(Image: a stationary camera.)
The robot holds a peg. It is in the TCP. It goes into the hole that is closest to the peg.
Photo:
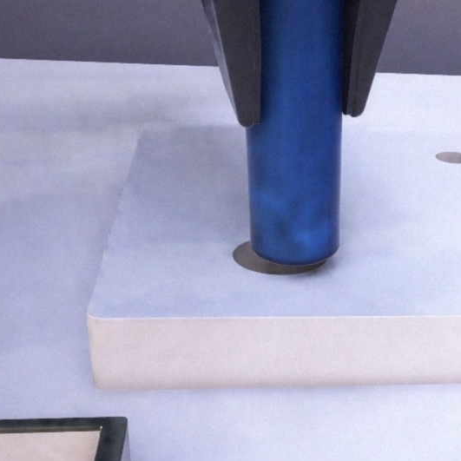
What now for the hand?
Swing the peg's tail end 7.5° away from the viewer, pivoting on its lower end. Shift the peg 2.7 mm to the left and 3.9 mm away from the viewer. Then slide it straight in.
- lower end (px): (295, 244)
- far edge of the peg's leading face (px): (295, 222)
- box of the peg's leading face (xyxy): [250, 222, 339, 267]
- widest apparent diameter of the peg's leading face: 89 px
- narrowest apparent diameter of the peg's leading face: 46 px
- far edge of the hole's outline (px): (280, 236)
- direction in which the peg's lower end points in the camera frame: [-0.07, 0.81, 0.59]
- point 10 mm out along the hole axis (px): (280, 203)
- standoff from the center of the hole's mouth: 3.8 mm
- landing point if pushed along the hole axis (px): (295, 263)
